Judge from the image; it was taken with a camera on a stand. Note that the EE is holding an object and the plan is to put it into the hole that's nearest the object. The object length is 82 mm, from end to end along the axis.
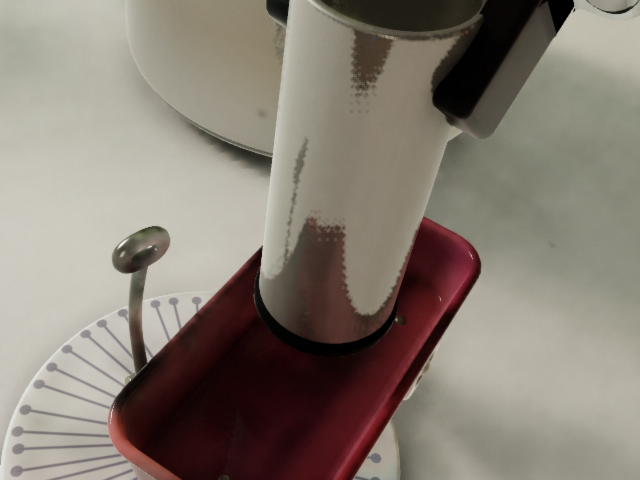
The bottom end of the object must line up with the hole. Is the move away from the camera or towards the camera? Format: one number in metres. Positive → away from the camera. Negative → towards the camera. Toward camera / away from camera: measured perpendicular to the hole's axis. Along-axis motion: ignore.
-0.0061
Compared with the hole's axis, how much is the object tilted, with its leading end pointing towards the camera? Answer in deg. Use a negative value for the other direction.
-1
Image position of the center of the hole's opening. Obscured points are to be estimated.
[319, 326]
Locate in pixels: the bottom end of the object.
[325, 297]
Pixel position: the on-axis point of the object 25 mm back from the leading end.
[340, 225]
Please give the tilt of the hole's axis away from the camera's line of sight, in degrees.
38
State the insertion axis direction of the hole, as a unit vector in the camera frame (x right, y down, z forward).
[-0.15, 0.68, 0.72]
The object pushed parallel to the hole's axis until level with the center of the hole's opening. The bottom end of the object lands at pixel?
[323, 306]
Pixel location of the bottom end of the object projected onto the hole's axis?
[321, 318]
